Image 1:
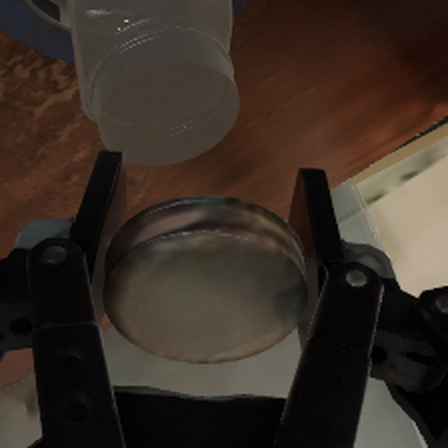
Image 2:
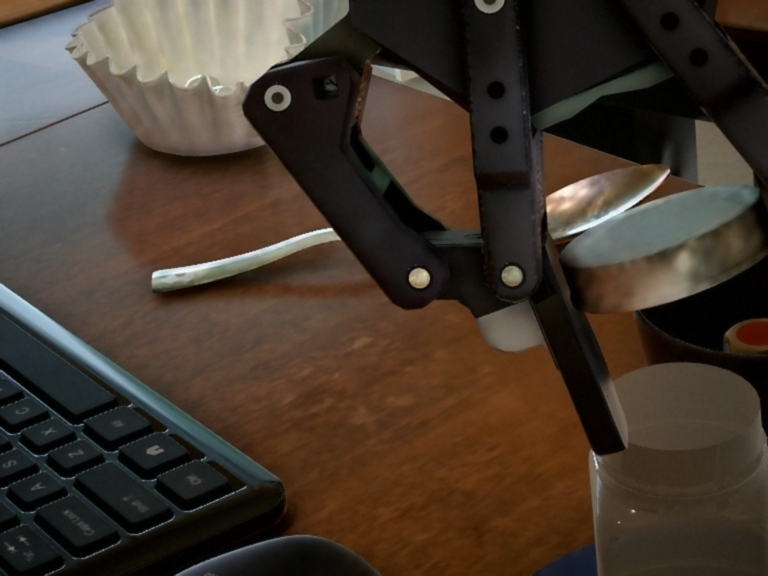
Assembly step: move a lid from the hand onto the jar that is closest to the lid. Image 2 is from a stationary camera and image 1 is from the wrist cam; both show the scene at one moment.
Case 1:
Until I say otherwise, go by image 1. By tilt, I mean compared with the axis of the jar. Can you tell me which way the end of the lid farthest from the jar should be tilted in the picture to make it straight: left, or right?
Right
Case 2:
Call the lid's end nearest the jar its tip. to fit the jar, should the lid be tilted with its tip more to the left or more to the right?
left
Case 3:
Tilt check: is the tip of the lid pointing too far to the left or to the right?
right
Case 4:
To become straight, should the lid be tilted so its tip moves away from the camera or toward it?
It should be tilted so its tip moves toward the camera.
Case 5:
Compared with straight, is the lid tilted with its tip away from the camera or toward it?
It's tilted with its tip away from the camera.
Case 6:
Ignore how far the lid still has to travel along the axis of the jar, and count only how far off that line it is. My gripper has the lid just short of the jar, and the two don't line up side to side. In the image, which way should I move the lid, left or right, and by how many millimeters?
Right, 1.6 mm
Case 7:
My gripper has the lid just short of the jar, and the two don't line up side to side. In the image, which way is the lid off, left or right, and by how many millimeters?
Left, 1.6 mm
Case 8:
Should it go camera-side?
Yes.
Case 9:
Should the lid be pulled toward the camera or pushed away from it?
pulled
